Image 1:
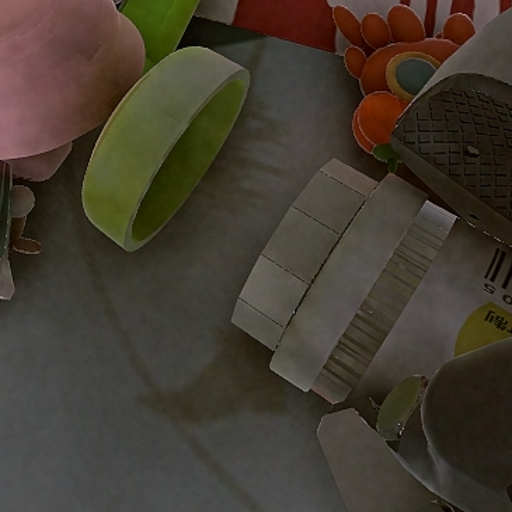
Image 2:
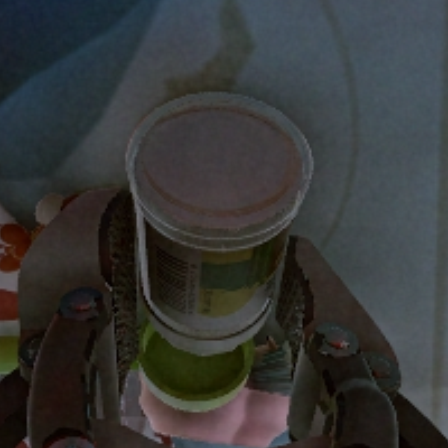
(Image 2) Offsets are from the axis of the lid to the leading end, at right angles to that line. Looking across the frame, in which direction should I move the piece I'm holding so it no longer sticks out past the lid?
To the left.

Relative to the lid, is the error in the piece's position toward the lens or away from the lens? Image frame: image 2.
Away from the lens

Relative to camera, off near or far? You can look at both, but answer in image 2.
Far

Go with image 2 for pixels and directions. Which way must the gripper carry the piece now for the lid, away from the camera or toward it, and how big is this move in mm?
Toward the camera, 2.3 mm.

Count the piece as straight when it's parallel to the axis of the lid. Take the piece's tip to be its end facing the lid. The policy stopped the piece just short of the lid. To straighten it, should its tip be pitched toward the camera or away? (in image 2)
Its tip should be pitched toward the camera.
